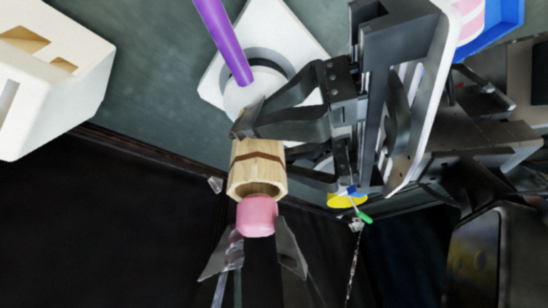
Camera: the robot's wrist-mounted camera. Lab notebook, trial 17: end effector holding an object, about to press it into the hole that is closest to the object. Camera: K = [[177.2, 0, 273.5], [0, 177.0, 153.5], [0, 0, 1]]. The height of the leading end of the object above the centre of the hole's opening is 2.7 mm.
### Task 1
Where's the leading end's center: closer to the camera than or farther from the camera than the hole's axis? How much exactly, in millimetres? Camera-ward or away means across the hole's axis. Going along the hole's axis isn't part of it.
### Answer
farther, 2.0 mm

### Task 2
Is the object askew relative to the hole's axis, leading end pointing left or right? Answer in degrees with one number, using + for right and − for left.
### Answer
-2

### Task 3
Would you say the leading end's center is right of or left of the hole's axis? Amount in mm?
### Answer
right, 0.2 mm

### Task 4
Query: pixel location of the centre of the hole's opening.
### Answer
(257, 193)

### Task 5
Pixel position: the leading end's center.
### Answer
(257, 198)

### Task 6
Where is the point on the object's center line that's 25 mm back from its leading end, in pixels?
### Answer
(258, 234)

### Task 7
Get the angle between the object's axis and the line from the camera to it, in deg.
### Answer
70 degrees

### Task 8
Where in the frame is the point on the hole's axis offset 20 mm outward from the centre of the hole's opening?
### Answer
(256, 221)

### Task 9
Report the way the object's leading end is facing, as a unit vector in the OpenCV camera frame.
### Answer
[-0.06, -0.83, 0.55]

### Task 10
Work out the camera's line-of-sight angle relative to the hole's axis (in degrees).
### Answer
66 degrees

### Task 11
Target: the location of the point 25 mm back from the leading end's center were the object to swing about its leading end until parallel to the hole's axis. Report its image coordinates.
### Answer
(257, 234)

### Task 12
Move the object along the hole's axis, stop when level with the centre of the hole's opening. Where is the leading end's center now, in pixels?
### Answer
(257, 194)
